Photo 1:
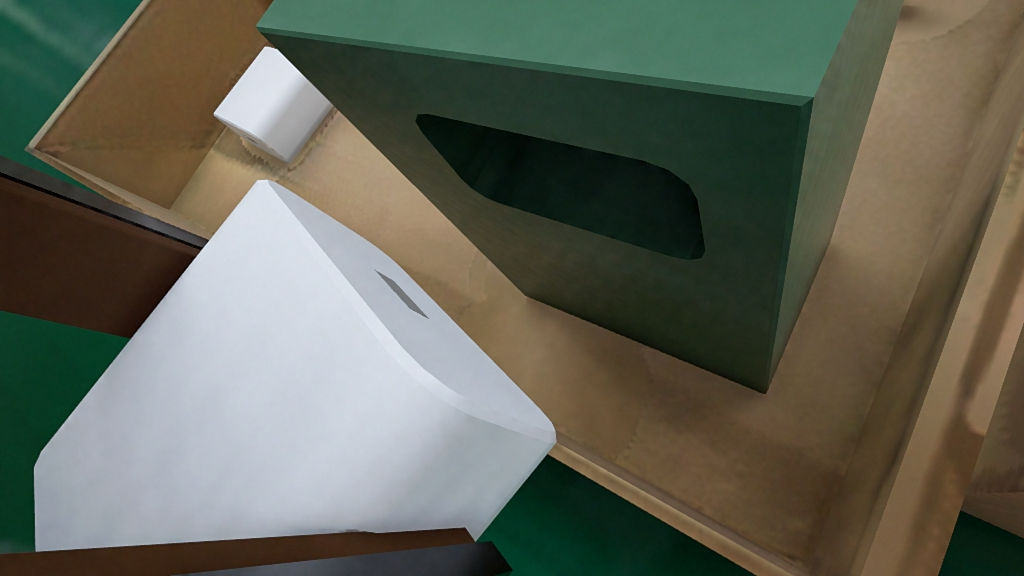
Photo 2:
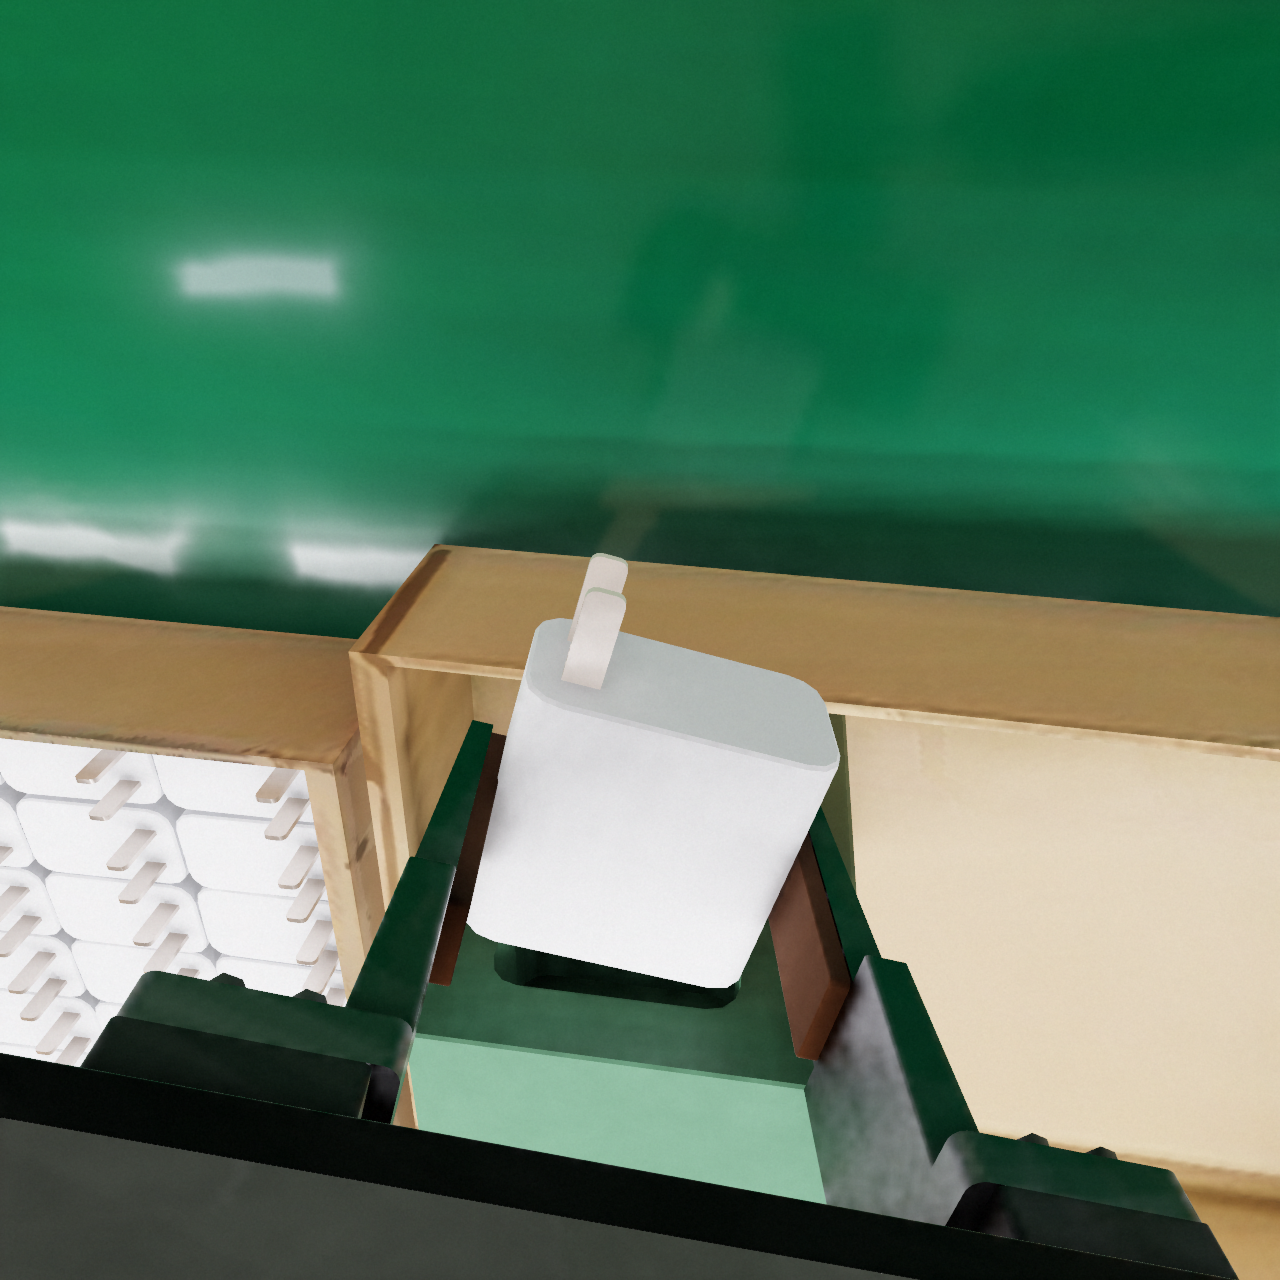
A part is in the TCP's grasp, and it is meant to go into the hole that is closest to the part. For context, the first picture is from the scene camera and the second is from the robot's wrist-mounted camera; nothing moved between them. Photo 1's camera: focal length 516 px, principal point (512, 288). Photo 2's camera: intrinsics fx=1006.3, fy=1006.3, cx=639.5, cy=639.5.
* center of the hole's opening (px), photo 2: (621, 942)
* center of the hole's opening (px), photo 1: (553, 187)

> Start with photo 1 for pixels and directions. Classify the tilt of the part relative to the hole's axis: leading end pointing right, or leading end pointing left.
right

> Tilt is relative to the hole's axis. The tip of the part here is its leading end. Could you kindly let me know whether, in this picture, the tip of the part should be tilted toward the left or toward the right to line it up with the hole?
The tip should be tilted toward the left.
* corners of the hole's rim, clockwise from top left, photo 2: (519, 881), (746, 907), (738, 1013), (485, 981)
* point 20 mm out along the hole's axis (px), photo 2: (622, 872)

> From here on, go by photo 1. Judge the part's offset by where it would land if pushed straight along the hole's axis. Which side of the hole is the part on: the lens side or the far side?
the lens side

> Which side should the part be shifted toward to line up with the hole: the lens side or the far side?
the far side
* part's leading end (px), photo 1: (401, 293)
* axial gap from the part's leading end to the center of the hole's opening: 29.5 mm
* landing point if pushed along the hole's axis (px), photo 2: (604, 1019)
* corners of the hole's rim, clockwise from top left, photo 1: (401, 107), (693, 171), (708, 268), (475, 196)
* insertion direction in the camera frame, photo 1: [0.46, -0.87, 0.17]
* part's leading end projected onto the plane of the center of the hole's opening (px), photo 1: (507, 109)
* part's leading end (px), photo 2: (604, 910)
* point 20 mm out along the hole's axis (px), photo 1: (498, 287)
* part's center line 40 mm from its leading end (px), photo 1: (209, 531)

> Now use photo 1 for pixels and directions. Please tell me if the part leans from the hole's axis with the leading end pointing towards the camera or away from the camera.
towards

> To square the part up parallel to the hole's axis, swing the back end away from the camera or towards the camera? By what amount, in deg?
towards, 11.7°

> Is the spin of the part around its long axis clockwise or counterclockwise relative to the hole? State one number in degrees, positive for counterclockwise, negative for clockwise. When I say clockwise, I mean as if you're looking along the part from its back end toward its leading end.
+7.2

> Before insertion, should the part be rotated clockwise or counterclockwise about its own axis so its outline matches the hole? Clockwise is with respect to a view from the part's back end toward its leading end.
clockwise

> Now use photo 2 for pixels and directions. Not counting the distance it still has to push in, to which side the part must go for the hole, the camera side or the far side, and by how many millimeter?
To the far side, 20.0 mm.

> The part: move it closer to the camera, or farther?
Farther
